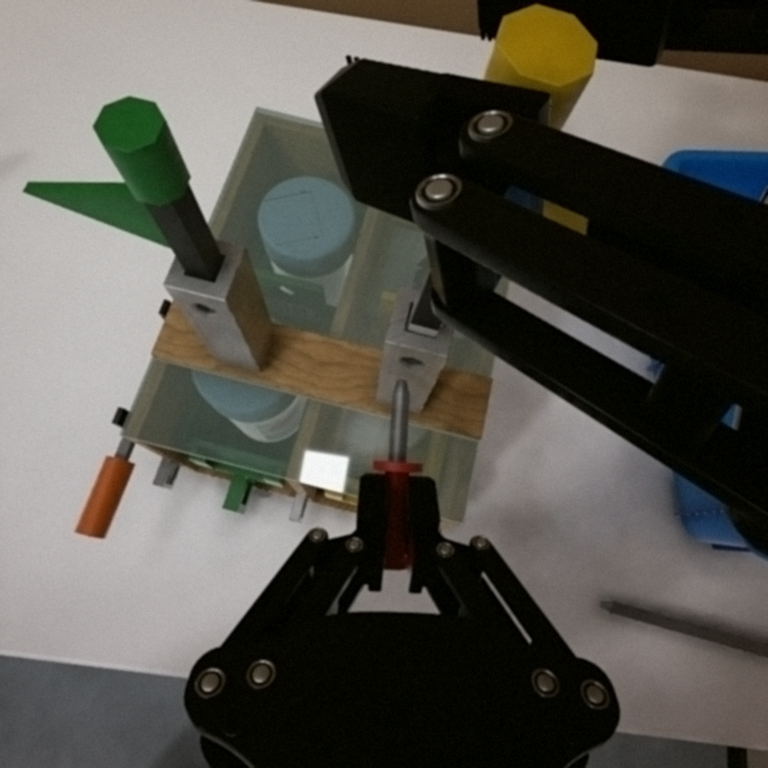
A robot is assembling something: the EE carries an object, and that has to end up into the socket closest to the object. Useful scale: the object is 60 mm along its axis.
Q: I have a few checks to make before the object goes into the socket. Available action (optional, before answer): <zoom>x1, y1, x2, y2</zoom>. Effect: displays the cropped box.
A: <zoom>320, 340, 450, 470</zoom>
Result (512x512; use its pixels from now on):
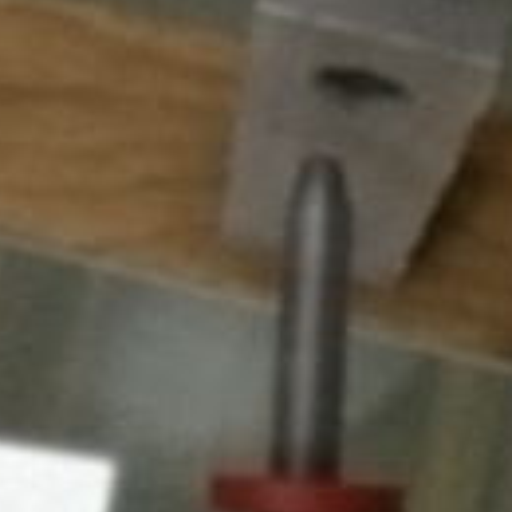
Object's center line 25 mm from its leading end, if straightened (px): (251, 441)
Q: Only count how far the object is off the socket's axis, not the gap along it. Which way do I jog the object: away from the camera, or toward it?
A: toward
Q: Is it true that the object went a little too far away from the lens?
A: Yes
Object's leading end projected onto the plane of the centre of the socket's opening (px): (334, 108)
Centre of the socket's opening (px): (361, 88)
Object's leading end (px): (322, 157)
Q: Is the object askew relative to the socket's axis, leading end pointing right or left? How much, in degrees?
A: Left, 11°
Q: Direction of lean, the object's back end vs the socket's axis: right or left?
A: Right
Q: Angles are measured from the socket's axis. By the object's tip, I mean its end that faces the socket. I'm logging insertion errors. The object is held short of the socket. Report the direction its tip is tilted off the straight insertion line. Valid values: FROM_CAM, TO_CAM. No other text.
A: TO_CAM
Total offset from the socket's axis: 6.2 mm
